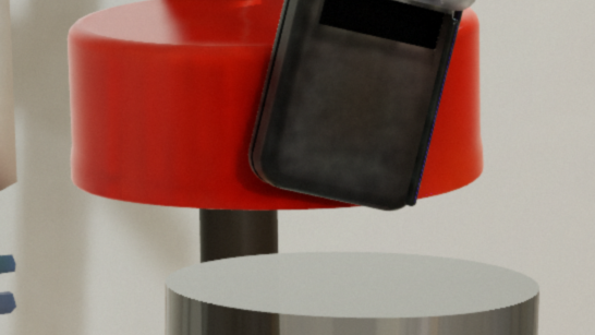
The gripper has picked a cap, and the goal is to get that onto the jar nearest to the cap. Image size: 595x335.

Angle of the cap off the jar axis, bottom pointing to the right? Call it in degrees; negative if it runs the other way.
+3.0

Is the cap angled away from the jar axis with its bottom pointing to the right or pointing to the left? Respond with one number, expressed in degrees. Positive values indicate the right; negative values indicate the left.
+3.0

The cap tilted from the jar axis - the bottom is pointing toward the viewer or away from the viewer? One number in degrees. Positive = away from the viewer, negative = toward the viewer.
+1.8

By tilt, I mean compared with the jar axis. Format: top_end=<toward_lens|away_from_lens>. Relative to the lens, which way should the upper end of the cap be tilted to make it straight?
top_end=away_from_lens

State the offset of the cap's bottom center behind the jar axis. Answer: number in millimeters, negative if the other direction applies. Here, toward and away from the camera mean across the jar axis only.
+5.8

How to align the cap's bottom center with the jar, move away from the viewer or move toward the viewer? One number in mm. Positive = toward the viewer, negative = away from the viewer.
+5.8
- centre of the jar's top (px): (352, 282)
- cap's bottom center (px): (279, 178)
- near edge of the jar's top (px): (354, 315)
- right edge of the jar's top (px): (541, 284)
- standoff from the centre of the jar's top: 13.1 mm
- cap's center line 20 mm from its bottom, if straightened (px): (280, 30)
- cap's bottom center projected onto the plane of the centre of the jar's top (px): (278, 274)
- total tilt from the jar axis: 3.5°
